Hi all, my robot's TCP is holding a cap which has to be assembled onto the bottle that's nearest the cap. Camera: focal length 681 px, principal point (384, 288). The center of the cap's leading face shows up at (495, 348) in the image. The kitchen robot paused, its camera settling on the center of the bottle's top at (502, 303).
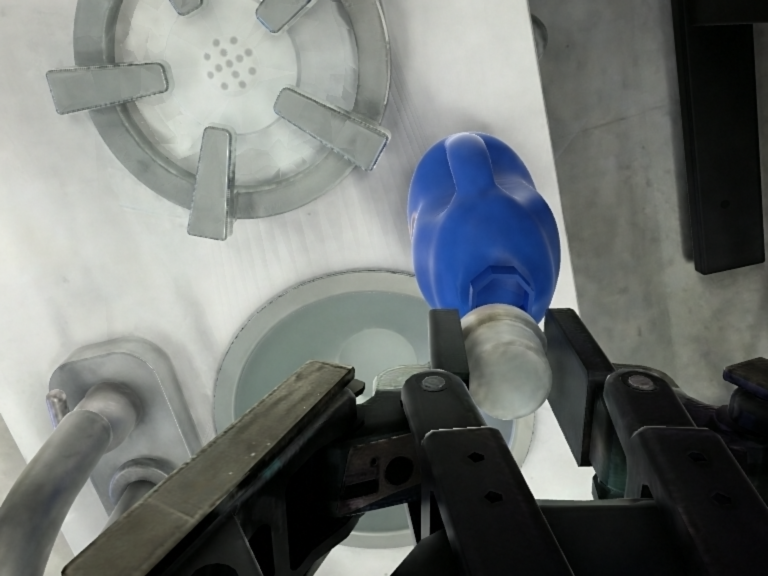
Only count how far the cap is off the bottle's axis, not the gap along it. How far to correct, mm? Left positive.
-5.6 mm

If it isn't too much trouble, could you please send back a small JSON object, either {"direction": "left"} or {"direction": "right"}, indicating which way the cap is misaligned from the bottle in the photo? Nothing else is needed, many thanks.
{"direction": "left"}

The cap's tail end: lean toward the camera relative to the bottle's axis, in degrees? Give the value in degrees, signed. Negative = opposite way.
7

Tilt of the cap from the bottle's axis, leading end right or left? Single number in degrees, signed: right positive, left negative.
-3
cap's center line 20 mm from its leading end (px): (507, 376)
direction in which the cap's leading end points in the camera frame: [0.02, -0.23, 0.97]
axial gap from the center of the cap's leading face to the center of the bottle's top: 31.2 mm
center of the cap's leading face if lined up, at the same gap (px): (518, 348)
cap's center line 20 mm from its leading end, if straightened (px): (506, 386)
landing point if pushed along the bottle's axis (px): (482, 303)
